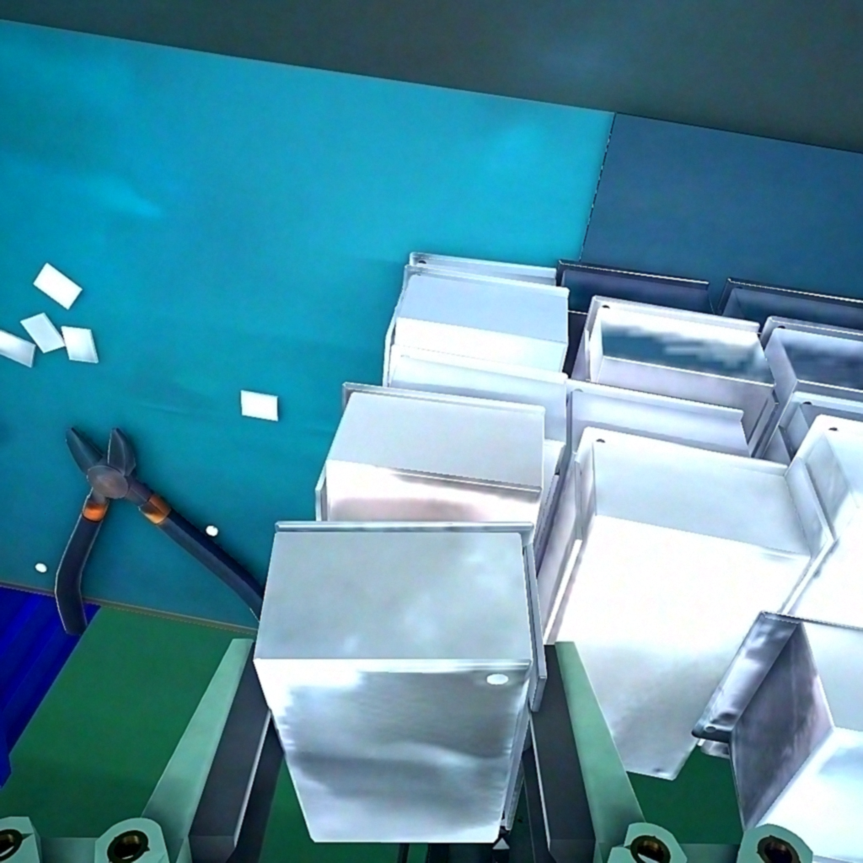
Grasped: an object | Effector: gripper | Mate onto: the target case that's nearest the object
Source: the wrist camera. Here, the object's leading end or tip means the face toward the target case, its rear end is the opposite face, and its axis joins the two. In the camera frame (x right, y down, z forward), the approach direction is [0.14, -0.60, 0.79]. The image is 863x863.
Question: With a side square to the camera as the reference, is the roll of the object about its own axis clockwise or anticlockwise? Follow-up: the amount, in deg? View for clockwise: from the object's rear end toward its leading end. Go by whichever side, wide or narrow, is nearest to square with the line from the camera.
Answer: 1.6 deg anticlockwise

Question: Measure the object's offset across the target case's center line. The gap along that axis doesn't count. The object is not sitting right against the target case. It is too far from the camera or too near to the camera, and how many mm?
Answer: Too near to the camera, by 3 mm.

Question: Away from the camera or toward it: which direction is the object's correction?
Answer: Away from the camera.

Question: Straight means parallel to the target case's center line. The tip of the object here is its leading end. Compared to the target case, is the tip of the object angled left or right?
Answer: Left.

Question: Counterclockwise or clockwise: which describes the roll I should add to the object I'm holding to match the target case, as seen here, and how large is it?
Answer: Clockwise, 2.4°.

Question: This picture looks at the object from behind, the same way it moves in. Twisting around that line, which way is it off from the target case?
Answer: Counterclockwise.

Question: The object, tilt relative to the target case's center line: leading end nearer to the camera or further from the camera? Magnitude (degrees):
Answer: 7.7 deg nearer

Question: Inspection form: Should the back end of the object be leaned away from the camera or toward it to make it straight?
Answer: The back end should be leaned 7.7° toward the camera.
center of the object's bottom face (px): (409, 649)
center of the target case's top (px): (414, 618)
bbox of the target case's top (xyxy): [310, 462, 540, 737]
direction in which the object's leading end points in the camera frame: [0.00, -0.72, 0.70]
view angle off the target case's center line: 51.1 deg
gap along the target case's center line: 12 mm
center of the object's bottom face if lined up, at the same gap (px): (407, 655)
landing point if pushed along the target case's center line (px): (416, 612)
